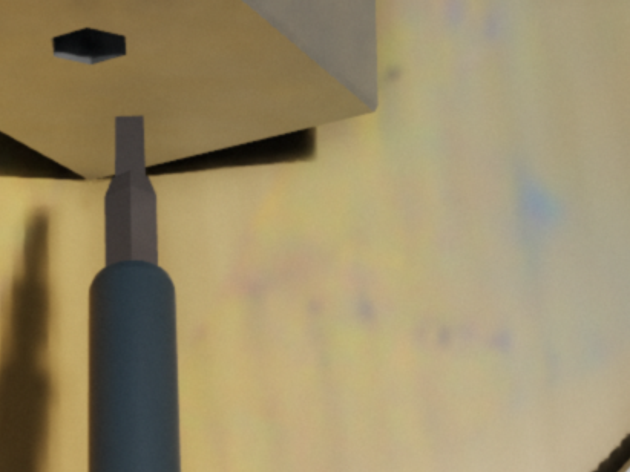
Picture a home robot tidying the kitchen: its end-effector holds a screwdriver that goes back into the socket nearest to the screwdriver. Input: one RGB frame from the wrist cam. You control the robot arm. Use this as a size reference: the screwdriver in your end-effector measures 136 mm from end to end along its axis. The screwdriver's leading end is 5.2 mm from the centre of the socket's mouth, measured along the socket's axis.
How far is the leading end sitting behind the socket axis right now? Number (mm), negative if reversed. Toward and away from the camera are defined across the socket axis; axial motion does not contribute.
2.7
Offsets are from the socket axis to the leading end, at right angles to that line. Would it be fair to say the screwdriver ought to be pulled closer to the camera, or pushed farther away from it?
pulled
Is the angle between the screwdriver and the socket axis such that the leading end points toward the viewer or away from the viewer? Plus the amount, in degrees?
Away, 21°
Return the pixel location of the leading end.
[129, 117]
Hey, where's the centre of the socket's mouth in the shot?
[89, 46]
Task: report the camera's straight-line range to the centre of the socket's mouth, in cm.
15.7 cm
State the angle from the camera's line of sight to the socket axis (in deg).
66°
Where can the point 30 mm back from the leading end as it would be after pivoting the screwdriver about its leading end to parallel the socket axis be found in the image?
[136, 462]
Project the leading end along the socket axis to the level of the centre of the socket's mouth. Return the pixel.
[128, 58]
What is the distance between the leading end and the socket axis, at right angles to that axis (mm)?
4.3 mm
